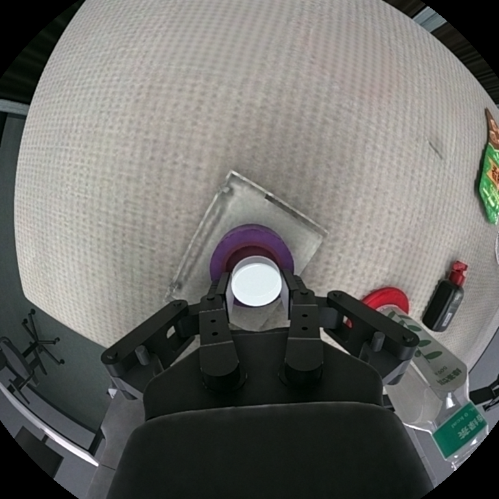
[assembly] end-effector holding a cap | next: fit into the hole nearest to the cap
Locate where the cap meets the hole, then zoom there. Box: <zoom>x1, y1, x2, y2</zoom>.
<zoom>200, 240, 310, 350</zoom>
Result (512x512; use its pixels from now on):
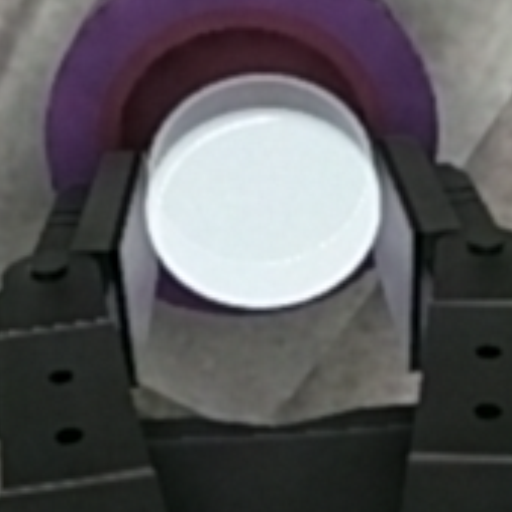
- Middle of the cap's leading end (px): (260, 176)
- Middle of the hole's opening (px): (242, 148)
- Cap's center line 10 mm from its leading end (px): (263, 207)
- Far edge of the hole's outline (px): (249, 259)
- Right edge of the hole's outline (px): (368, 140)
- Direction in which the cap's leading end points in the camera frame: [-0.01, -0.38, 0.92]
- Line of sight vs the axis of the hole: 22°
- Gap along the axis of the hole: 4.2 mm
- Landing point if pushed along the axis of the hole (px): (260, 166)
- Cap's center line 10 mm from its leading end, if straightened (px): (263, 201)

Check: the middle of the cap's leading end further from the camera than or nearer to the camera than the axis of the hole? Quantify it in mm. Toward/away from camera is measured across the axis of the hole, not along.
Further, 3.4 mm

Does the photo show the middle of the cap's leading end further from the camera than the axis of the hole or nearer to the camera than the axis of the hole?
Further

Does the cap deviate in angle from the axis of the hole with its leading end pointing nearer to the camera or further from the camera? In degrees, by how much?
Nearer, 6°

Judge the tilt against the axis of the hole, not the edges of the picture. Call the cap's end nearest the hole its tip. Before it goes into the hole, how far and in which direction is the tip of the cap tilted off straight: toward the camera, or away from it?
6° toward the camera

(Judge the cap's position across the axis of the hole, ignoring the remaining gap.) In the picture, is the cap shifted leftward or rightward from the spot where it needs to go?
It's shifted rightward.

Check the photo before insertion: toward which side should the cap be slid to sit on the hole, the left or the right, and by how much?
The left, 2.8 mm
